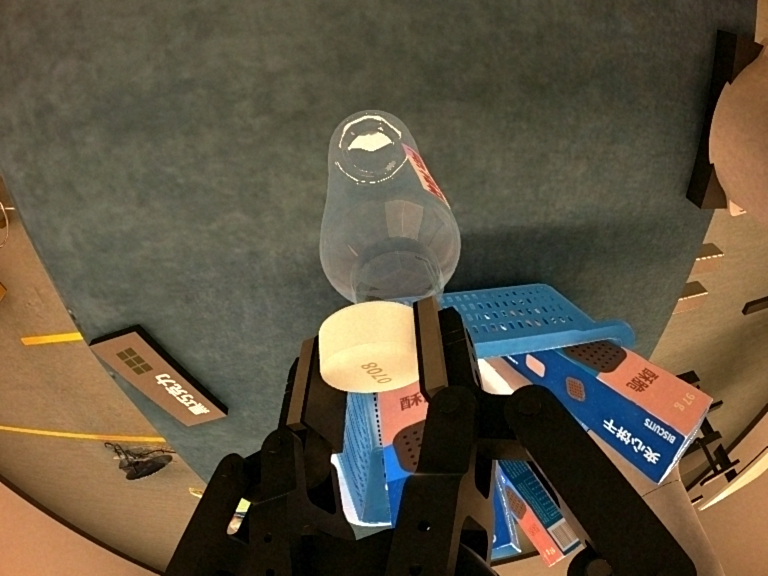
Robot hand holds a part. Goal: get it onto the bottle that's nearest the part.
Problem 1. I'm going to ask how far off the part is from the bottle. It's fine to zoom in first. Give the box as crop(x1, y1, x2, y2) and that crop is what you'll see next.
crop(240, 180, 530, 470)
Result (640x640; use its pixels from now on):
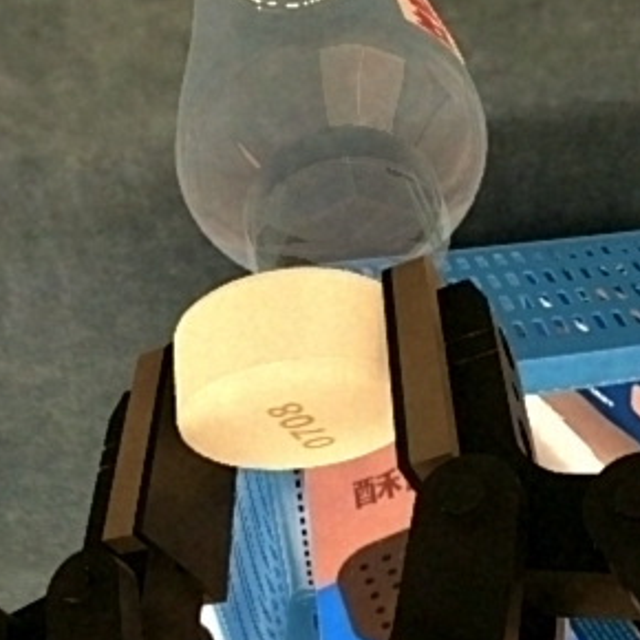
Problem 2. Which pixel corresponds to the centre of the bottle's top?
x=355, y=274
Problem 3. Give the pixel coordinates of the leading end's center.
x=291, y=329
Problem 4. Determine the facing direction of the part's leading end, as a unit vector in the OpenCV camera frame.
[-0.12, -0.81, 0.58]
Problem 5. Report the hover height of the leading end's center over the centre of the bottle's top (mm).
7.4 mm
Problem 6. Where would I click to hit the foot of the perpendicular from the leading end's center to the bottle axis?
x=361, y=306
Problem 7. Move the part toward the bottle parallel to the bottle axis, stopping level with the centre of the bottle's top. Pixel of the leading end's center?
x=288, y=296
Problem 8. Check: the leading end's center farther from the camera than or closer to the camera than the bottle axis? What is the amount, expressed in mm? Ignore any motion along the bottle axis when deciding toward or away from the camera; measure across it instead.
Farther, 2.7 mm
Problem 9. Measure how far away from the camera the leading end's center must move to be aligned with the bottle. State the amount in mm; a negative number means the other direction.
-2.7
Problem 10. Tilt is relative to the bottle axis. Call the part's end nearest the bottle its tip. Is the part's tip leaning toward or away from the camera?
It's leaning toward the camera.
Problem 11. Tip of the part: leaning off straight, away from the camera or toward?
Toward
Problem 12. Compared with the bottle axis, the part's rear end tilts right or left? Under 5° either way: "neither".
neither
